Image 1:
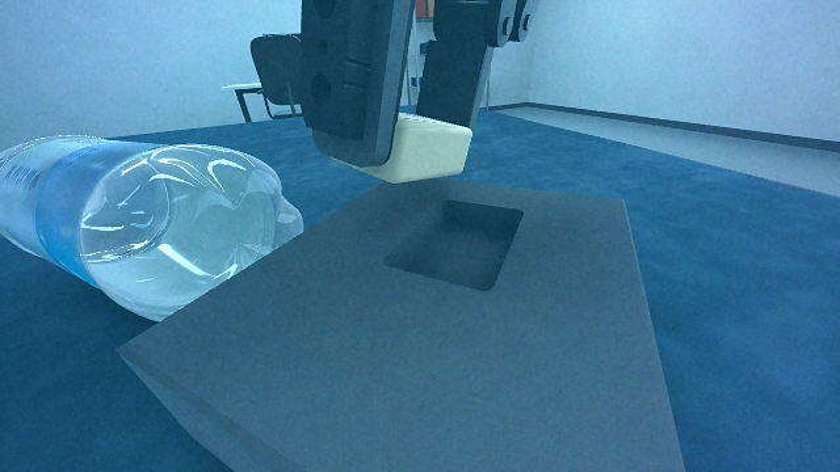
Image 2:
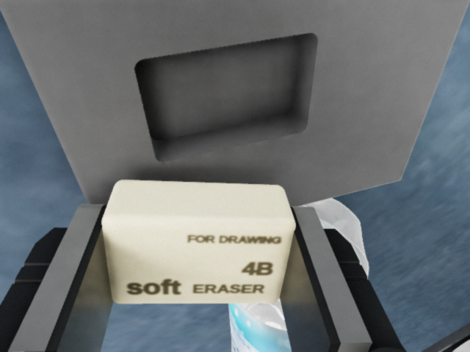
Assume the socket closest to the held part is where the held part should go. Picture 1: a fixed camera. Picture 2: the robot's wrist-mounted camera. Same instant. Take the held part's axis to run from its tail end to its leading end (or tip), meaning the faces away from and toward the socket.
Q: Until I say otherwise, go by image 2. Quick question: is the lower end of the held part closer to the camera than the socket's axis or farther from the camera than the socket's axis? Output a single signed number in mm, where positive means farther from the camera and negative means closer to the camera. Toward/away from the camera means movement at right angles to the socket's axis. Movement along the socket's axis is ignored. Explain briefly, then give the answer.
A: Image 2: leading end at (199, 221), socket at (232, 101)
Image 1: leading end at (402, 168), socket at (461, 233)
Let g be the gap along the axis, d the offset away from image 2's camera, and s the offset to the right in image 2
s ≈ -18.9 mm
In image 2 it looks 21.6 mm out along the axis: 0.57 g + 0.81 d + 0.15 s = 21.6
In image 1 it looks 21.3 mm out along the axis: 0.86 g + 0.05 d - 0.5 s = 21.3
Solving: g = 12.5 mm, d = 21.3 mm
=> 21.3

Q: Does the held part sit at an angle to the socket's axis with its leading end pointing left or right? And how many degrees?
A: Right, 9°

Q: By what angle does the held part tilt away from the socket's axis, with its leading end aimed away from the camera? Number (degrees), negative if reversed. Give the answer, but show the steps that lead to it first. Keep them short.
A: Leading end at (199, 221)
10 mm back along its center line: (199, 249)
If it were straight, that would be at (209, 252)
The difference has a component of 5.8 px closer to the camera
At about 2.57 px/mm, that's 5.8 / 2.57 = 2.3 mm
Its tail end leans asin(2.3 / 10) = 13° that way, so its leading end points farther from the camera
=> 13

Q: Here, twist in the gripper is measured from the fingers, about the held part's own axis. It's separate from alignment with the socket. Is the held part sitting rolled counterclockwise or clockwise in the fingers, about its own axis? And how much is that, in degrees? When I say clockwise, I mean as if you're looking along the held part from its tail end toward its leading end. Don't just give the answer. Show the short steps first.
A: Across its leading end, its midline runs from (119, 220) to (276, 223)
Square in the fingers, that would run from (119, 221) to (276, 221)
So it's rolled about 1° clockwise
=> Clockwise, 1°

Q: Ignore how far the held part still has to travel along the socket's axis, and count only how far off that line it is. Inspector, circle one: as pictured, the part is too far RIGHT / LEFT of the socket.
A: Left

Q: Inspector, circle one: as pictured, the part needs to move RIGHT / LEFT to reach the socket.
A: Right

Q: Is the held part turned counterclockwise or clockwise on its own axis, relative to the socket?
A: Clockwise

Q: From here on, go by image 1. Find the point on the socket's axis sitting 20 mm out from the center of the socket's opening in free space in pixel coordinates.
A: (462, 163)

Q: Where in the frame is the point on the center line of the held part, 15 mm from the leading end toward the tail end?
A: (410, 120)

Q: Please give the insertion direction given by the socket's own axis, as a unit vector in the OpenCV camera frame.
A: [0.06, 0.86, 0.51]

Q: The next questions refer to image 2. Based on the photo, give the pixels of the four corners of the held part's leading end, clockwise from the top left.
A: (115, 176), (284, 182), (269, 259), (123, 257)

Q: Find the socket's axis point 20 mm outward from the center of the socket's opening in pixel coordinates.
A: (261, 151)

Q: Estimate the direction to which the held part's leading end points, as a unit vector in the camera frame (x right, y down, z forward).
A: [-0.08, -0.53, 0.84]

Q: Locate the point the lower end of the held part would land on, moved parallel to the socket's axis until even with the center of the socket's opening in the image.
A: (189, 189)

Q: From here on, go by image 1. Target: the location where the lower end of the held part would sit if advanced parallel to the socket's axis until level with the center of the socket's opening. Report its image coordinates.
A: (405, 202)

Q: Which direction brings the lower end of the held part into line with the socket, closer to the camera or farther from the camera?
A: Closer

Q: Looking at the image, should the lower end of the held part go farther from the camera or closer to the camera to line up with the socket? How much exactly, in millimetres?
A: Closer, 23.2 mm

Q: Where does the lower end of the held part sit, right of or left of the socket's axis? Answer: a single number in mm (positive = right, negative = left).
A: -16.9

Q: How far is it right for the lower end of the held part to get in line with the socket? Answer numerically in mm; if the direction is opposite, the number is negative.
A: 16.9
